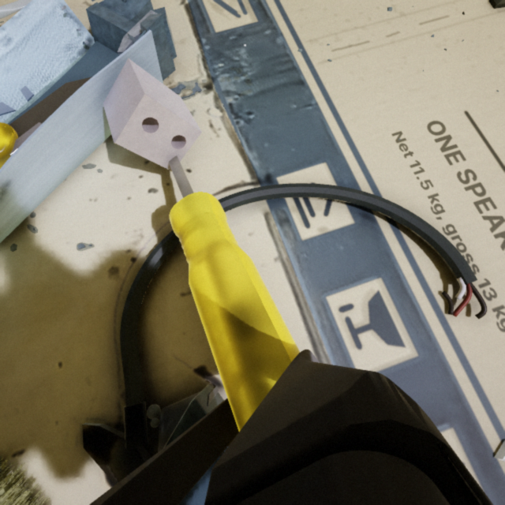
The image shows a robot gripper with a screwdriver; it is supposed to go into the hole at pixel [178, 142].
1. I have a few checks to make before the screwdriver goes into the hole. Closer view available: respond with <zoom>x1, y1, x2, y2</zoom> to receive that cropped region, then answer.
<zoom>120, 100, 220, 200</zoom>
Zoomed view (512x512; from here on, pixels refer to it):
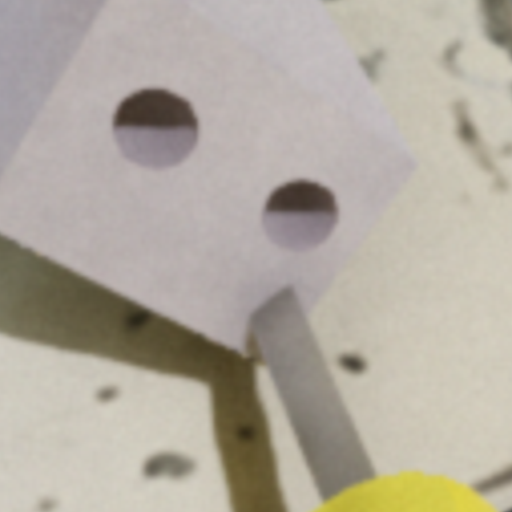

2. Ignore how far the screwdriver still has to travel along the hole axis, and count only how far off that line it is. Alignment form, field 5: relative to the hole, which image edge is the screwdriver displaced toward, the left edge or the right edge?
Left edge

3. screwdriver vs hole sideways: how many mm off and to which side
7 mm, left

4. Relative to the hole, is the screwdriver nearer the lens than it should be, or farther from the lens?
Farther

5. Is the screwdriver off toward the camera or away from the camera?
away from the camera

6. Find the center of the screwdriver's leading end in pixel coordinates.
[269, 302]

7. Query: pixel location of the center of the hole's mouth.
[300, 216]

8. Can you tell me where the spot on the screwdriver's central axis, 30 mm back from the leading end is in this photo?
[340, 466]

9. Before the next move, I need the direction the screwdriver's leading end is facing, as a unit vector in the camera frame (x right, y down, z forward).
[-0.39, -0.74, 0.55]

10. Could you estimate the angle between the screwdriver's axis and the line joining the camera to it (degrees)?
34°

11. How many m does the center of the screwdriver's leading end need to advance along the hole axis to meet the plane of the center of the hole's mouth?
0.000 m

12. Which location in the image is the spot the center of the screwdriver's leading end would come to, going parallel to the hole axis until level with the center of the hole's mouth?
[269, 300]
